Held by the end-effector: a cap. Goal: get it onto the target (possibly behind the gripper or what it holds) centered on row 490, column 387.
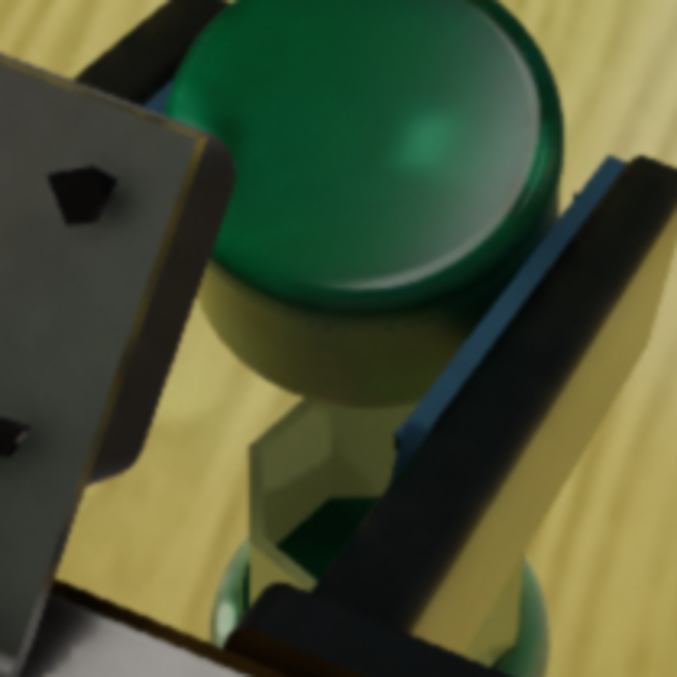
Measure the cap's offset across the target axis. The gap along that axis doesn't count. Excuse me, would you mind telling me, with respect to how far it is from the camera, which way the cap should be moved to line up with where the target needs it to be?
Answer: Nearer the camera

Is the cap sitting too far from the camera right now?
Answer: Yes

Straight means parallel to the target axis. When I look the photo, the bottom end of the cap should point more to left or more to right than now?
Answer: left

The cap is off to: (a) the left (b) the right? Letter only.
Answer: a

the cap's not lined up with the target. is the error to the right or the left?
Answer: to the left

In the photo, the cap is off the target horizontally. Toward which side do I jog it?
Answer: The right side

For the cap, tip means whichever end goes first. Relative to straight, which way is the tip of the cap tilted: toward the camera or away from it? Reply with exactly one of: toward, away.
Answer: away

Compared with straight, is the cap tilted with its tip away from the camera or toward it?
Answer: It's tilted with its tip away from the camera.
